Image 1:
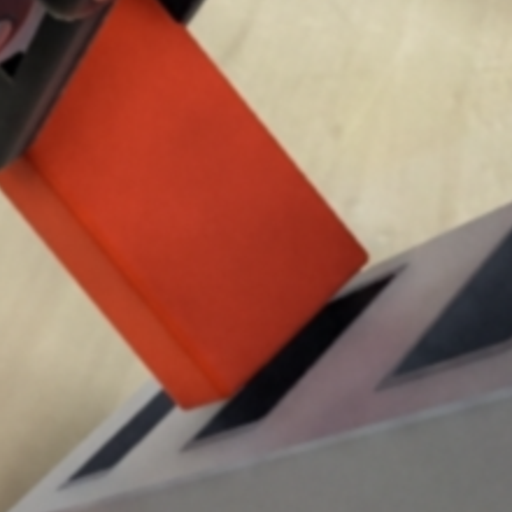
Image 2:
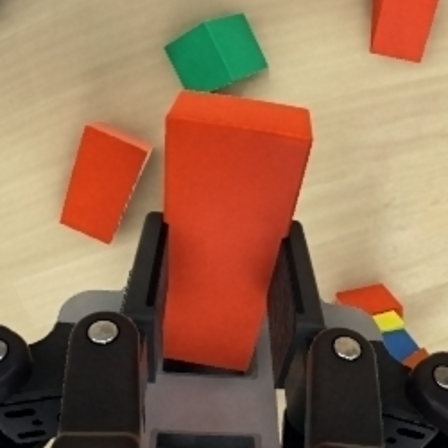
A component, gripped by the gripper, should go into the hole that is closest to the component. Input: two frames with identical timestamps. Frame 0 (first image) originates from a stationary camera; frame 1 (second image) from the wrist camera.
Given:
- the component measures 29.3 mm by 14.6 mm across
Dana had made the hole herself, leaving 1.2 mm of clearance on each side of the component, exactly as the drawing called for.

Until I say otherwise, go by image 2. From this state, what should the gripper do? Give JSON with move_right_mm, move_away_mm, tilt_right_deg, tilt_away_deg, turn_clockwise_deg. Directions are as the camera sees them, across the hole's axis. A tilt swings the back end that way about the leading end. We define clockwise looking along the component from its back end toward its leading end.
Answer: {"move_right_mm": 0.2, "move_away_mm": -0.1, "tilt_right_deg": 1, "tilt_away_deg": -2, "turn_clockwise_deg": -8}
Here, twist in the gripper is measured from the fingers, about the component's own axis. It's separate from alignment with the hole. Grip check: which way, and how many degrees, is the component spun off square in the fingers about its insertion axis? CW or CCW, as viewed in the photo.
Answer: CW 7°
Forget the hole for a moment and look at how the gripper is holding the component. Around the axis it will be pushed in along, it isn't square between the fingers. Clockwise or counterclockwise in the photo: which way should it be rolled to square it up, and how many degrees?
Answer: counterclockwise, 7 degrees
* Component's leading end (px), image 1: (279, 336)
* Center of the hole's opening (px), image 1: (296, 355)
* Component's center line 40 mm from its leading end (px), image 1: (85, 98)
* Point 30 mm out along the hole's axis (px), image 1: (156, 174)
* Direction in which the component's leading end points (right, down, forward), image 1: [0.63, 0.77, 0.04]
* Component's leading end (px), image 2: (207, 348)
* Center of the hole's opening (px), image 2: (207, 353)
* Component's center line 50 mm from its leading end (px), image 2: (223, 244)
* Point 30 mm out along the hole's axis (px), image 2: (216, 303)
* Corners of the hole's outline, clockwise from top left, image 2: (164, 330), (249, 335), (252, 376), (161, 371)
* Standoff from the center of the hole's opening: 3 mm
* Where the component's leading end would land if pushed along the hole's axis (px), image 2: (206, 353)
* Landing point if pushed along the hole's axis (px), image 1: (295, 356)
